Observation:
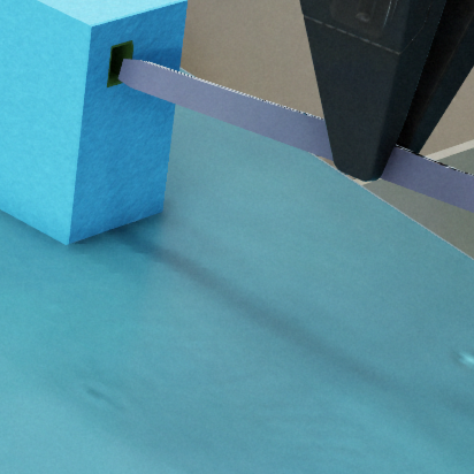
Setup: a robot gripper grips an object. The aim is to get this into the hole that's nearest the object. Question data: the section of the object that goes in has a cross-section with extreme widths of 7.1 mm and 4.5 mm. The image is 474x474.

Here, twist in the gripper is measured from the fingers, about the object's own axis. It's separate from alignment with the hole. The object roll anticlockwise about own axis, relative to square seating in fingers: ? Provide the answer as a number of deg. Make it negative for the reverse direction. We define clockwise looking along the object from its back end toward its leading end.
-8
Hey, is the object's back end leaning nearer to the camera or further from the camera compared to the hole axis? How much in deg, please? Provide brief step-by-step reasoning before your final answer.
If it were straight, the object would be seen about 51° from end-on
It's seen about 50° from end-on
Its back end leans 51 - 50 = 1° nearer to the camera, so its leading end points further from the camera
So: Nearer, 1°
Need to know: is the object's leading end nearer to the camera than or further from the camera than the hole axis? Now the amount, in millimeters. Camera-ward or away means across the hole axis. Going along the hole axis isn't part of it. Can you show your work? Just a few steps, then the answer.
Leading end at [126, 69], hole at [120, 63]
Gap along the axis ≈ 2.5 mm
Pushed straight in, it lands at [118, 66]
Its miss has a component of 0.5 px nearer to the camera
Scale that way ≈ 2.59 px/mm
Offset = 0.5 / 2.59 = 0.2 mm
So: Nearer, 0.2 mm
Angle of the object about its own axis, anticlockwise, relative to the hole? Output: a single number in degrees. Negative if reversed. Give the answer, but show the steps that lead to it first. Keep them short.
Across its leading end, its midline runs from [122, 81] to [129, 58]
Matched to the hole, that would run from [125, 80] to [126, 58]
So it's rolled about 19° clockwise
So: -19
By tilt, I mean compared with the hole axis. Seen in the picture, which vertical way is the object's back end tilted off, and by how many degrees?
Up, 5°
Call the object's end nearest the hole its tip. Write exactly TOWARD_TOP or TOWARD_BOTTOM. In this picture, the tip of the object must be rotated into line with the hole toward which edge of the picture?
TOWARD_TOP
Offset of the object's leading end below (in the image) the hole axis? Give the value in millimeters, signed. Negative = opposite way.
0.8
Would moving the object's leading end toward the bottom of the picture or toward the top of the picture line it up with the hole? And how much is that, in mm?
Up, 0.8 mm
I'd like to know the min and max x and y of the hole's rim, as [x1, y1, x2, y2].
[108, 42, 132, 85]
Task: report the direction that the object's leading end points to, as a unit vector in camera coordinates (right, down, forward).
[-0.74, -0.29, 0.60]
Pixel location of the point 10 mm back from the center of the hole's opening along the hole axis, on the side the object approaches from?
[149, 77]
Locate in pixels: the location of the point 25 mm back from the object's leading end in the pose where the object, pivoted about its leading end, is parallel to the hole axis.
[200, 106]
